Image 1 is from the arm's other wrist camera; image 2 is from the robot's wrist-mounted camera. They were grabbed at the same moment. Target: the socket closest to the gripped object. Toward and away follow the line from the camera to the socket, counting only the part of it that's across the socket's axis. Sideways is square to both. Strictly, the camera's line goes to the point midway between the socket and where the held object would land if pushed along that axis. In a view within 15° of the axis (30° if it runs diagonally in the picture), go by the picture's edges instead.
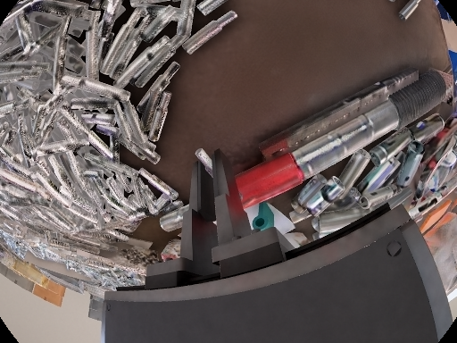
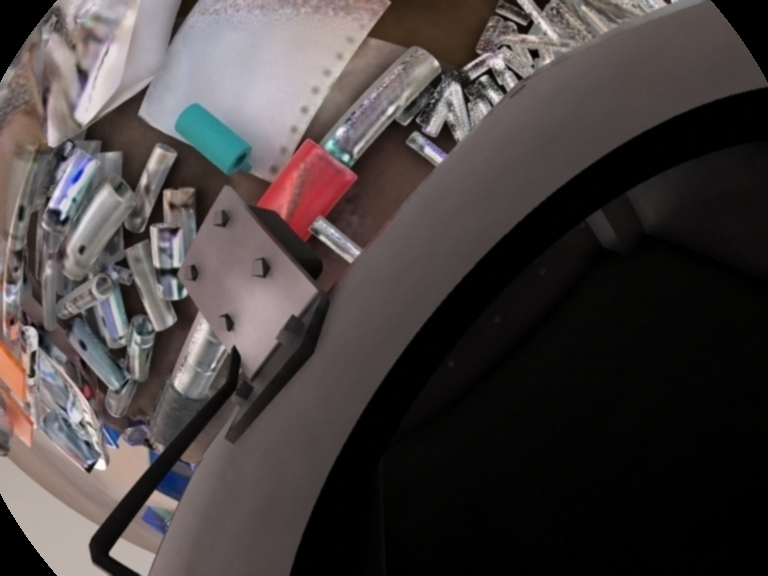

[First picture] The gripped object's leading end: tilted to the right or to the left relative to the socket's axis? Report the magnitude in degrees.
0°

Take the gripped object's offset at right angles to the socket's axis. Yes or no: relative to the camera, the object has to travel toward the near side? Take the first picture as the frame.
No
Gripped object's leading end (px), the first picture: [238, 198]
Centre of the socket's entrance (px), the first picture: [259, 222]
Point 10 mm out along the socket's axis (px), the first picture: [256, 217]
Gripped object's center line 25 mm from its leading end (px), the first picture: [222, 180]
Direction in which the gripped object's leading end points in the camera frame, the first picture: [0.50, 0.64, 0.58]
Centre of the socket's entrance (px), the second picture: [239, 160]
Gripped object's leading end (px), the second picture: [313, 222]
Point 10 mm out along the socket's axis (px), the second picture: [254, 173]
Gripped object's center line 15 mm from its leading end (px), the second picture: [337, 241]
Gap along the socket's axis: 48.2 mm
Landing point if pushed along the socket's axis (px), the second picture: [238, 159]
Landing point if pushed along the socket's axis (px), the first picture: [259, 224]
